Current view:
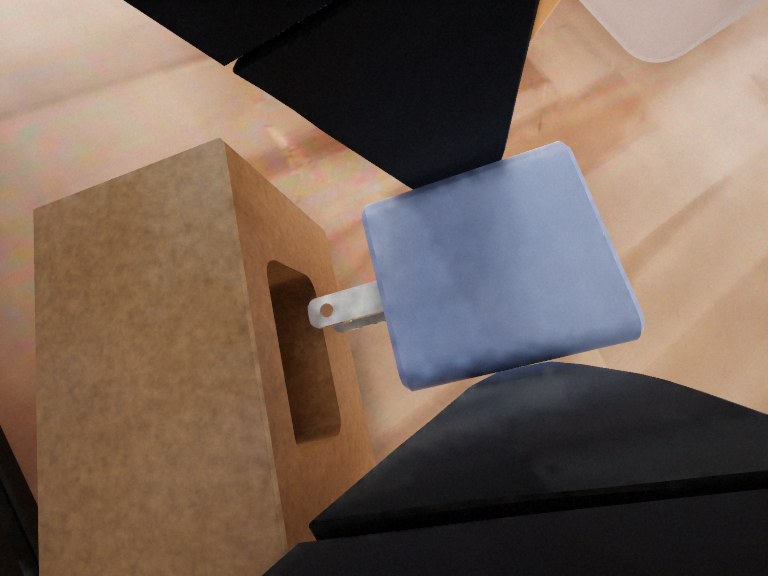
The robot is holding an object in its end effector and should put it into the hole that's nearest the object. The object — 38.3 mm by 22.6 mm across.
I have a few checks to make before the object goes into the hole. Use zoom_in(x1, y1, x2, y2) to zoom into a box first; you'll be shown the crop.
zoom_in(150, 106, 620, 576)
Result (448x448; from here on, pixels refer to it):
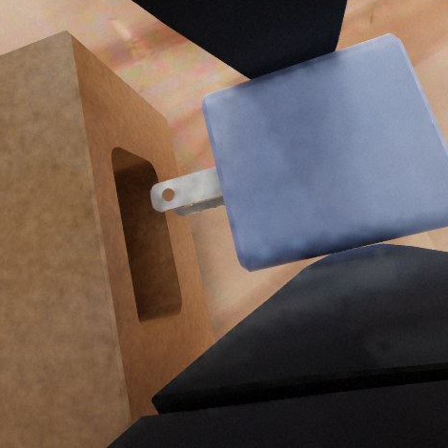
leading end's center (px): [164, 203]
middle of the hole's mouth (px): [150, 234]
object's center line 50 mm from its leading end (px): [382, 141]
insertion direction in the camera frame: [-0.95, 0.27, 0.15]
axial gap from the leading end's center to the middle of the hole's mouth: 5.0 mm
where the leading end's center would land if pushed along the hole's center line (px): [144, 208]
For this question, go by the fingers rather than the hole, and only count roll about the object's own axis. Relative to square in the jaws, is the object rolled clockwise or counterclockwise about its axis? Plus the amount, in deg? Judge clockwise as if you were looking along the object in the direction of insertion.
clockwise, 1 degree
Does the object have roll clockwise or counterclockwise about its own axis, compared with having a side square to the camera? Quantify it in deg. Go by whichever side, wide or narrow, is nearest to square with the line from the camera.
clockwise, 12 degrees
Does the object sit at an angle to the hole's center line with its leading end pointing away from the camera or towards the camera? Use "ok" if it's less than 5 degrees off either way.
ok
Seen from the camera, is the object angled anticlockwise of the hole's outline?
No
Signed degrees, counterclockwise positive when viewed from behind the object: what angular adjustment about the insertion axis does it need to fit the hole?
+2
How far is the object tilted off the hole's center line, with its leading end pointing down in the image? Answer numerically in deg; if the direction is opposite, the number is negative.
0
